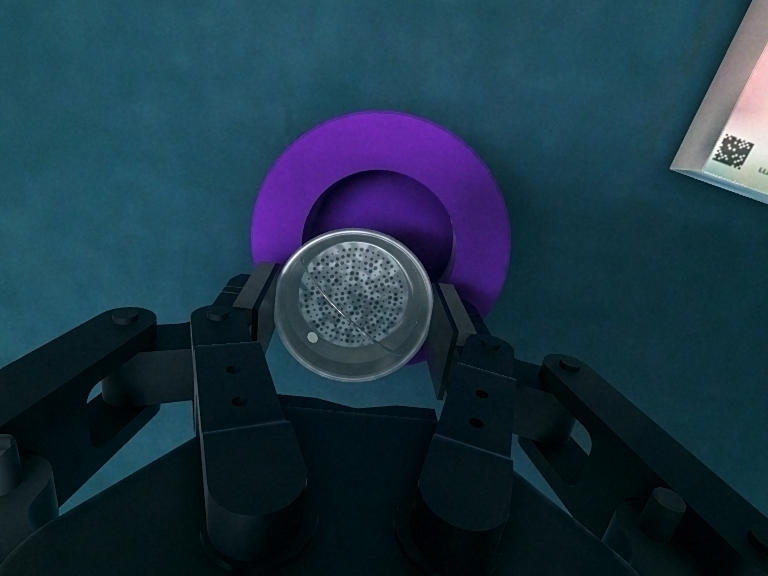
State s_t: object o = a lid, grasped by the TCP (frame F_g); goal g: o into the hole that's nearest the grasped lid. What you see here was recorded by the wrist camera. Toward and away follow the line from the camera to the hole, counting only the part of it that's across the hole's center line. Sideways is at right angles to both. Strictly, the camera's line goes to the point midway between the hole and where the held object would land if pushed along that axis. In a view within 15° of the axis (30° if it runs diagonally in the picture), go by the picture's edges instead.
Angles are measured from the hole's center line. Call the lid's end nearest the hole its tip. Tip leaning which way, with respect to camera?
Away from the camera.
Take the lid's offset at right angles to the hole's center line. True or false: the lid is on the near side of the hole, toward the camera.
False
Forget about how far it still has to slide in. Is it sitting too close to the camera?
No
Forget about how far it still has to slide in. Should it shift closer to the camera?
Yes
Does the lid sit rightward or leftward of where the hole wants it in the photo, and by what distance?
Leftward, 1 mm
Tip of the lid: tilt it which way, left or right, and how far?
7° to the right
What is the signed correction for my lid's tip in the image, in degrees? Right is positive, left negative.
7°
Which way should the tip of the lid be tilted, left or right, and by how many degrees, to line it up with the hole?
Right, 7 degrees
